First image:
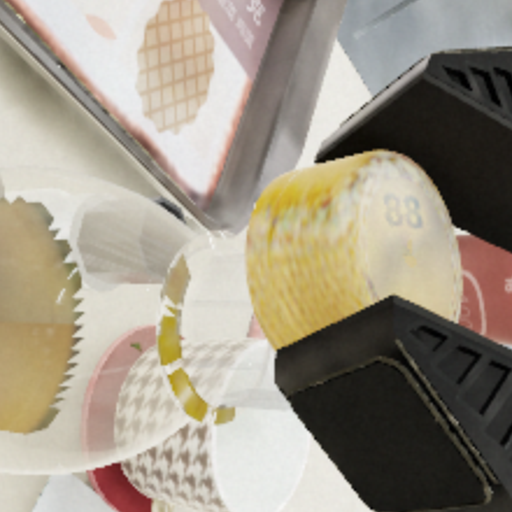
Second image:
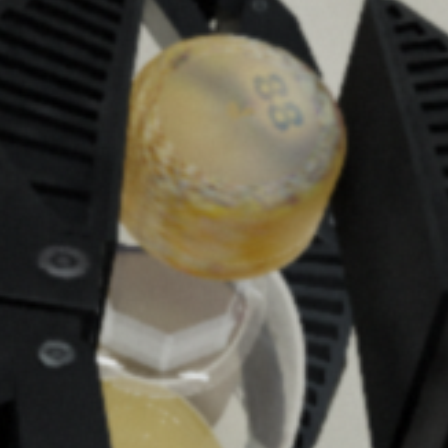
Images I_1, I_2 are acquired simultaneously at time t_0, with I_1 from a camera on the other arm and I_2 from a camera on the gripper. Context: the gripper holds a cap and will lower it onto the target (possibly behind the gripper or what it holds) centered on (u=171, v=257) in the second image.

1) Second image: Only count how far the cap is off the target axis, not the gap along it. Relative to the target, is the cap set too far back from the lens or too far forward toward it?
Too far back from the lens, 10 mm.

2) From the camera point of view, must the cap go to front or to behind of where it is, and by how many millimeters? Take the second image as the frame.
To front, 10 mm

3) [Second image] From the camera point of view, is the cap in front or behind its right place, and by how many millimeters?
Behind, 10 mm

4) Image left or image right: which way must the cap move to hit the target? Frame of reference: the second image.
Image left

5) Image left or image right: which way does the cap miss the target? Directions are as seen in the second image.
Image right

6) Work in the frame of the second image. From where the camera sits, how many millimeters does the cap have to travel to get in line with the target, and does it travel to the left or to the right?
4 mm, to the left

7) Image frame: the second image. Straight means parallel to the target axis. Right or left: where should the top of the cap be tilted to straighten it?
left

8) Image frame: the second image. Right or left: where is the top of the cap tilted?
right

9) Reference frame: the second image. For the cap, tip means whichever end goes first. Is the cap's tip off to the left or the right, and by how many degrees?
The left, 3°

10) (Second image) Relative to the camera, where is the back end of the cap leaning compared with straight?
Away from the camera

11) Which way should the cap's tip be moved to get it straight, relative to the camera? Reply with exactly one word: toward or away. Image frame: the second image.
away
